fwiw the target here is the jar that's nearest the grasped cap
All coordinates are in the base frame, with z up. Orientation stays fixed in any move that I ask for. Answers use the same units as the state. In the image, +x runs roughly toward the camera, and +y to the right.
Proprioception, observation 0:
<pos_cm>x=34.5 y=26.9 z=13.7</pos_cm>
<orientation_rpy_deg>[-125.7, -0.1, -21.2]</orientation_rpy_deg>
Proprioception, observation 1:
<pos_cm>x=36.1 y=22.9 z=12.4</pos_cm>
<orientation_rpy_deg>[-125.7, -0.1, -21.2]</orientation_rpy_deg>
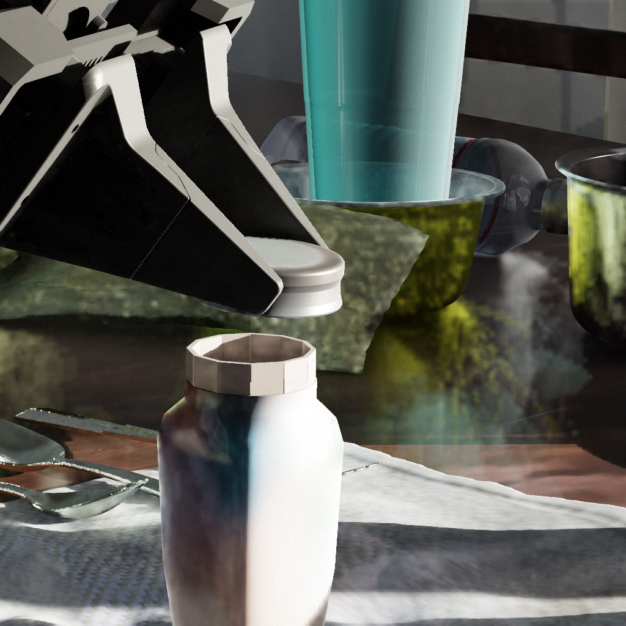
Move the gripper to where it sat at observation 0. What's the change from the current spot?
x=-1.6 y=4.0 z=1.3

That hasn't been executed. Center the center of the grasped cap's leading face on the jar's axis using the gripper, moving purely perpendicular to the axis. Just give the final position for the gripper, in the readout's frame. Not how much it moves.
x=35.8 y=22.5 z=12.4

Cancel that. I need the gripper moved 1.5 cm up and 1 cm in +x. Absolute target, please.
x=37.1 y=22.9 z=13.9
